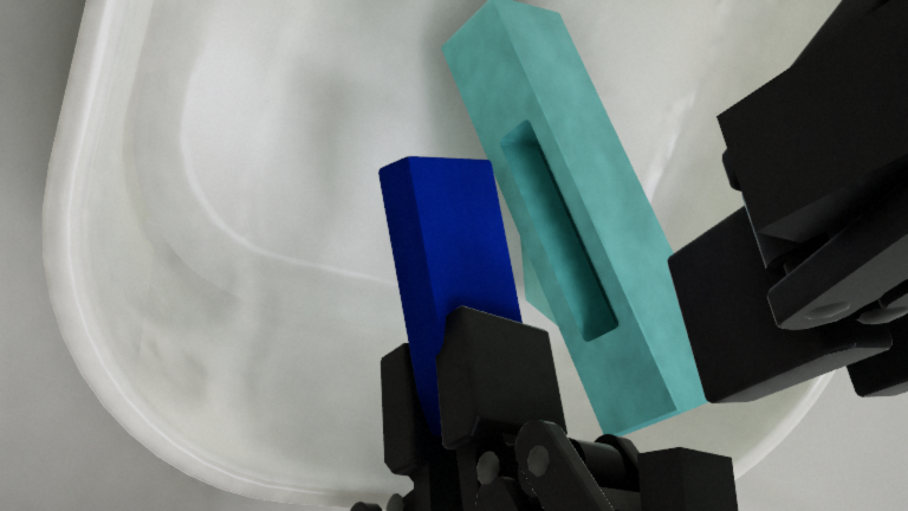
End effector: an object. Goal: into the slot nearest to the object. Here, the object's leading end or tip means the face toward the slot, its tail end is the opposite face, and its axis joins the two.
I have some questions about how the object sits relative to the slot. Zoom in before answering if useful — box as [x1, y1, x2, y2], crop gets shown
[310, 0, 790, 480]
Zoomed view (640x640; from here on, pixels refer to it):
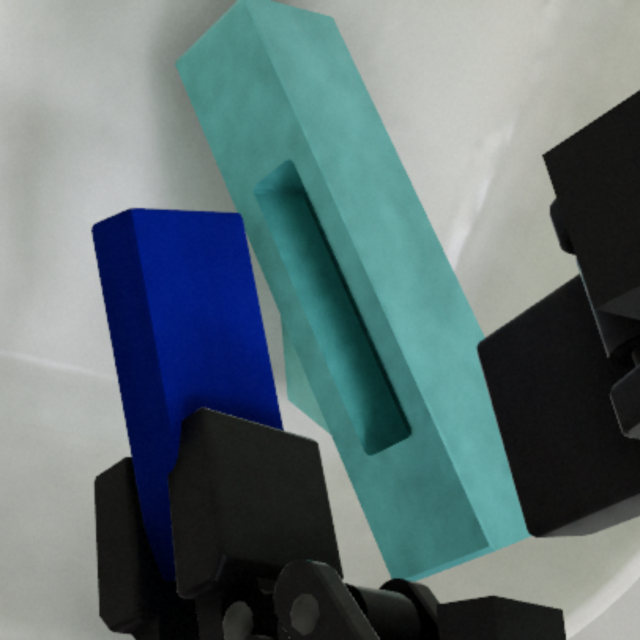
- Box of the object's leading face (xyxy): [200, 210, 309, 550]
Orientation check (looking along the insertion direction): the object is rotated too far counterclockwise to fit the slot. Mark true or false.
False
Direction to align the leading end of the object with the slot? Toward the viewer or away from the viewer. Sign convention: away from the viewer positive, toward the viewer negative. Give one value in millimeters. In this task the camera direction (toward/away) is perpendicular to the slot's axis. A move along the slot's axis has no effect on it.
0.9
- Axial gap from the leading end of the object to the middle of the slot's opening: 18.4 mm
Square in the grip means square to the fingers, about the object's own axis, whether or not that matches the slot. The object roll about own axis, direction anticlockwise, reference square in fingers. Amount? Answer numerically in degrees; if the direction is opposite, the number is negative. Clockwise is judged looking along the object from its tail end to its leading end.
-16
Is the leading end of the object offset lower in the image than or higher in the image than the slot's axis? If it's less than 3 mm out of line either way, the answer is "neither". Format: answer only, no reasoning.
Lower
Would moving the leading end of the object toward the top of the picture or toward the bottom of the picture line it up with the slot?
Up
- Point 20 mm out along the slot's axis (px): [232, 309]
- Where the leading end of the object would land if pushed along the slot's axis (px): [339, 369]
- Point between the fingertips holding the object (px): [201, 440]
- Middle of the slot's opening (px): [328, 304]
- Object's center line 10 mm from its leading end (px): [199, 388]
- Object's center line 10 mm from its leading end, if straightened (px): [198, 388]
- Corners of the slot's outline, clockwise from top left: [251, 188], [290, 156], [414, 434], [367, 458]
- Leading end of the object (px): [253, 381]
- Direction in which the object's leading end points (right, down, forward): [0.69, -0.06, 0.72]
